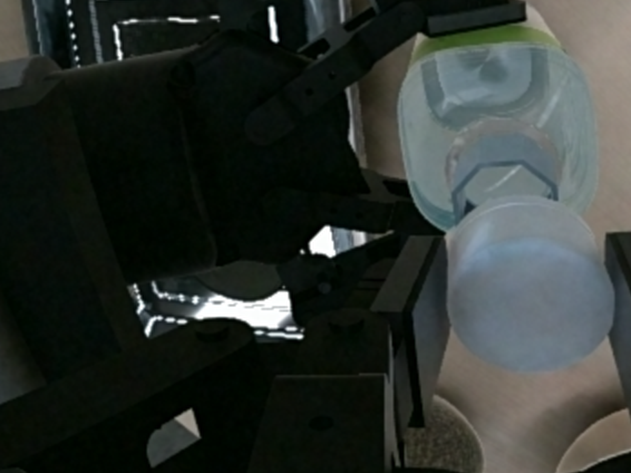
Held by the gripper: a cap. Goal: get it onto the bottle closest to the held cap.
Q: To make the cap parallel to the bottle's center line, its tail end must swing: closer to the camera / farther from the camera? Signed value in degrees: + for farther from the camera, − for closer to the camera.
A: 1.8

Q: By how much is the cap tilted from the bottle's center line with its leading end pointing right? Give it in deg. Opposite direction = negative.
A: 0.7

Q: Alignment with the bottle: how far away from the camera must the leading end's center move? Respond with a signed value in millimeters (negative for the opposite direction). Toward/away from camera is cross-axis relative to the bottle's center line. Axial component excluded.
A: 0

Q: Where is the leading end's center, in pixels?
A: (523, 261)

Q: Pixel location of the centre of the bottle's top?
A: (505, 209)

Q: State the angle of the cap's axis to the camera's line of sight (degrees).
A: 30.9

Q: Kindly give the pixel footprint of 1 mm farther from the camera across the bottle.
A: 3.6

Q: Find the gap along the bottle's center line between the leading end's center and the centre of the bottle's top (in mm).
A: 23

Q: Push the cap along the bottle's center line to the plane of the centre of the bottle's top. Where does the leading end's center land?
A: (522, 210)
